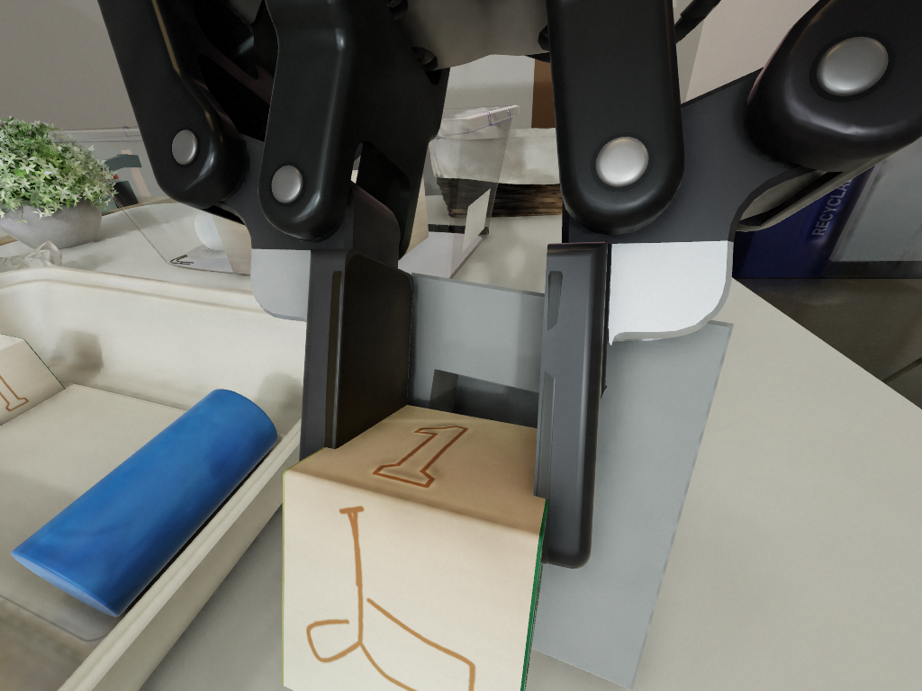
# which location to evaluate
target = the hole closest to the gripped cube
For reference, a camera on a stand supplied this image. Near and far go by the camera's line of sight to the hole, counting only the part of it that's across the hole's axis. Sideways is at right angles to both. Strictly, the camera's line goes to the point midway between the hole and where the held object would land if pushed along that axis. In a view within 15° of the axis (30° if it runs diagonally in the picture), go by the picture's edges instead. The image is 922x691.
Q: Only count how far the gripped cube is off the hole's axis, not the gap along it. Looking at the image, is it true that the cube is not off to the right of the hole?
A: Yes

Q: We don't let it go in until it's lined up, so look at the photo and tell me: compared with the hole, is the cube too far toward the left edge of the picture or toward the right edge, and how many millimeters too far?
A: Toward the left edge, 2.0 mm

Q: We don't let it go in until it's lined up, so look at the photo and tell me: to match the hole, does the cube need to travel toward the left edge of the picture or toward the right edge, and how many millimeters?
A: Toward the right edge, 2.0 mm

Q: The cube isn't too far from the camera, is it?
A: Yes, it is.

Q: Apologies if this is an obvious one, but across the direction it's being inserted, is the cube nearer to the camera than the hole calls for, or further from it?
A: further

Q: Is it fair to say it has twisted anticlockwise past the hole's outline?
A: Yes

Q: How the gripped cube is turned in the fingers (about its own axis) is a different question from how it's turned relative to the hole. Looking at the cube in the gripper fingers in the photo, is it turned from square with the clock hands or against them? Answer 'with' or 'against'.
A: with
